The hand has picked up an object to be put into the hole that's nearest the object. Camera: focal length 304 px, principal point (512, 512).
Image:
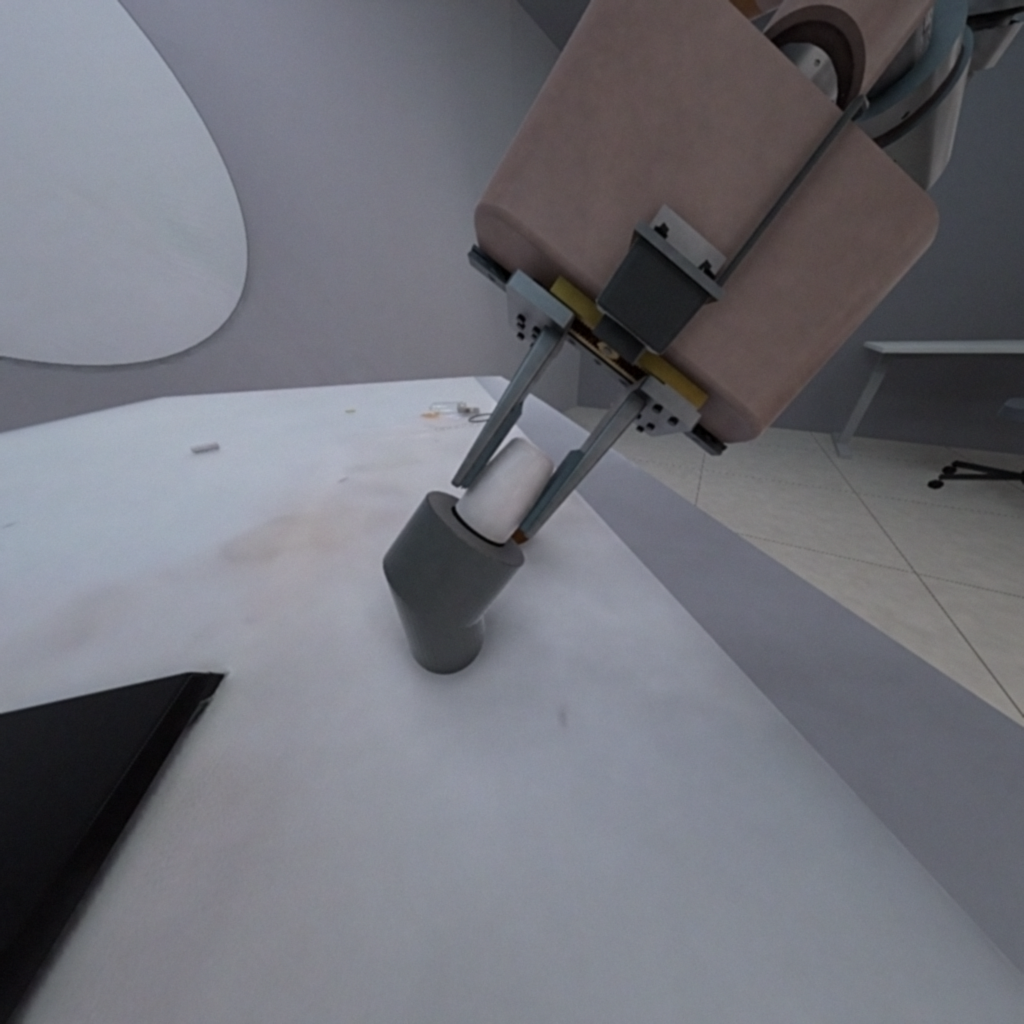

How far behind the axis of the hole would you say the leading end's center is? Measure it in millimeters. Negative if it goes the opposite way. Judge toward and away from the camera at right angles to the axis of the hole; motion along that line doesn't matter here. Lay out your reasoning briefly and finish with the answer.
Leading end at (481, 523), hole at (478, 526)
Gap along the axis ≈ 1.2 mm
Pushed straight in, it lands at (479, 525)
Its miss has a component of 1.2 px away from the viewer
Scale that way ≈ 0.57 px/mm
Offset = 1.2 / 0.57 = 2.1 mm
So: 2.1

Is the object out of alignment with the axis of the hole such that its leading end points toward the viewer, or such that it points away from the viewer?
away

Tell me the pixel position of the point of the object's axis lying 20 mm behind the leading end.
(506, 490)

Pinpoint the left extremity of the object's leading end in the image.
(456, 504)

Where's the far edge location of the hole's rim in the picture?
(483, 519)

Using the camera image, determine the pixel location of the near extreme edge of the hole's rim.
(472, 533)
